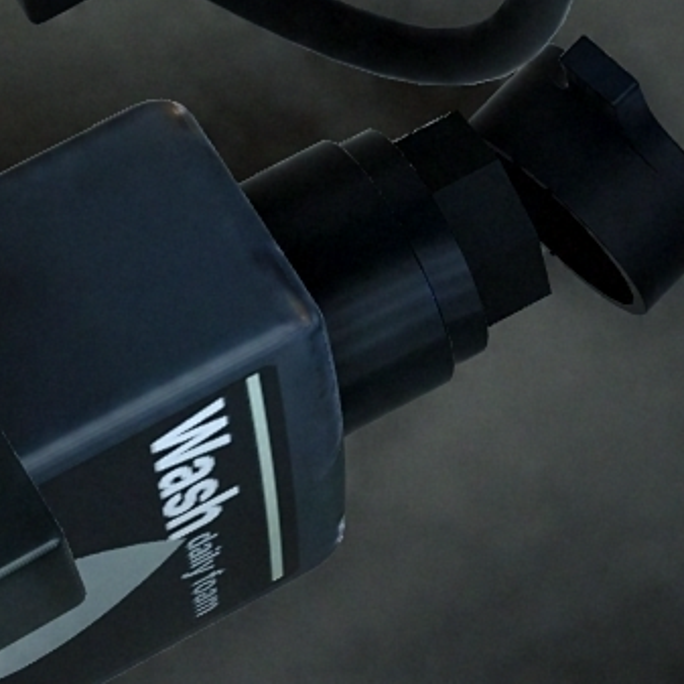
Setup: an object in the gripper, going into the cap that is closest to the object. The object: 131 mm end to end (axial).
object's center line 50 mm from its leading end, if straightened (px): (185, 518)
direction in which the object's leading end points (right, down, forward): [0.85, -0.45, 0.27]
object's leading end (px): (495, 204)
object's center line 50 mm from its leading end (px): (107, 408)
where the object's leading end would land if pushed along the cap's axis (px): (523, 176)
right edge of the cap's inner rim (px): (633, 304)

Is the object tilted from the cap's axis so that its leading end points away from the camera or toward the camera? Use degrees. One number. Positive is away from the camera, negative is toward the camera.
4
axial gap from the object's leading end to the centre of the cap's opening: 4.7 mm
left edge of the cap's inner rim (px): (469, 142)
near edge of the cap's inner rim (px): (566, 209)
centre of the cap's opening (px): (551, 223)
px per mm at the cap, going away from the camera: 1.5

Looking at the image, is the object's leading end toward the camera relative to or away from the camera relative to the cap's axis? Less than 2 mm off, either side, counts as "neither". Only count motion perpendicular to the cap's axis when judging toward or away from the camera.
toward

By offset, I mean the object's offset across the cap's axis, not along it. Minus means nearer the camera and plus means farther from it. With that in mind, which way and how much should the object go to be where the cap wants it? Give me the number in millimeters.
+9.2 mm
